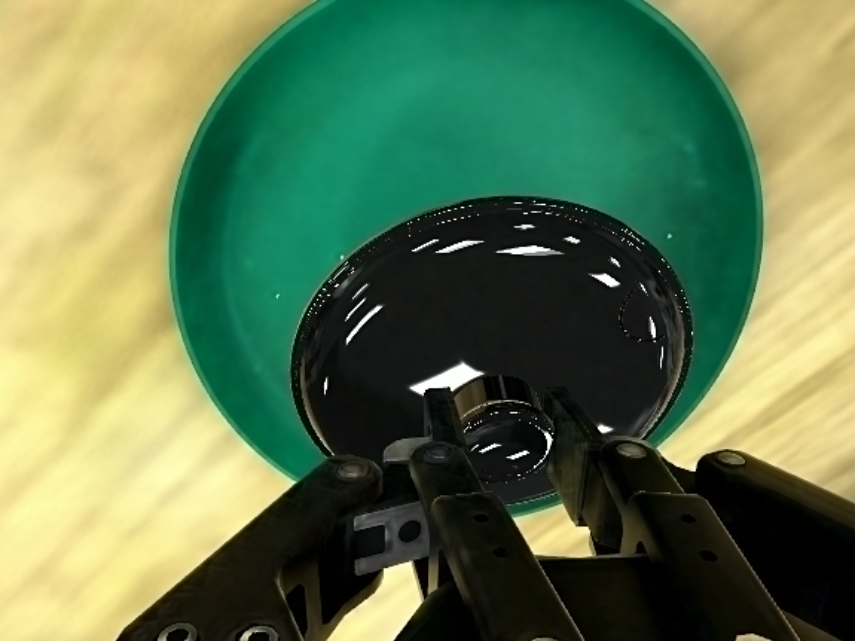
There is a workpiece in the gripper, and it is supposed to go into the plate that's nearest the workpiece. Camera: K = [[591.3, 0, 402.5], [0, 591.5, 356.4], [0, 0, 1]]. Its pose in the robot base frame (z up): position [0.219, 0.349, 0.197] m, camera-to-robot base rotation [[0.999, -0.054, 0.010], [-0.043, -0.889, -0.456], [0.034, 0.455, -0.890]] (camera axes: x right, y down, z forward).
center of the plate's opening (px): (467, 303)
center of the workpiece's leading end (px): (488, 382)
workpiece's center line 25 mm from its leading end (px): (501, 442)
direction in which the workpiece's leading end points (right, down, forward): [-0.03, -0.62, 0.78]
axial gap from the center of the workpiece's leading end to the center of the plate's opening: 1.59 cm
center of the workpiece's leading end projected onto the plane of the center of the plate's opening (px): (481, 358)
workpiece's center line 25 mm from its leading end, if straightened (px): (503, 428)

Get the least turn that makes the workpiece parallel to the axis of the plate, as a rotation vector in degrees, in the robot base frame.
[-12, 1, 0]

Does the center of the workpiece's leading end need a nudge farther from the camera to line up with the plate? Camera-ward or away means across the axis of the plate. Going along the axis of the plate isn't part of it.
no

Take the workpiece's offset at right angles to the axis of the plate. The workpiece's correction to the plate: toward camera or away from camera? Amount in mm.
Toward camera, 20.5 mm.

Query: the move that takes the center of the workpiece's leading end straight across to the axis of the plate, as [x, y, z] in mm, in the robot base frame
[-4.6, 20.0, 0.0]

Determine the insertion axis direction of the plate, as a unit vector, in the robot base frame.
[0.00, 0.00, -1.00]

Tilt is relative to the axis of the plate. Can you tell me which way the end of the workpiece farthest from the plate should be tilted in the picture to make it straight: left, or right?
Right

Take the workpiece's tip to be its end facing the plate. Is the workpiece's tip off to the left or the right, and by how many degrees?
The right, 4°

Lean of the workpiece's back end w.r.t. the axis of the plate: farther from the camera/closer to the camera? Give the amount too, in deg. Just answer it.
farther, 11°

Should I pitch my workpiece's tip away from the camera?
Yes.

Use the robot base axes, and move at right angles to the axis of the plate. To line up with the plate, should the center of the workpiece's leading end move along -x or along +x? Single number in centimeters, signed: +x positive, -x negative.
-0.46
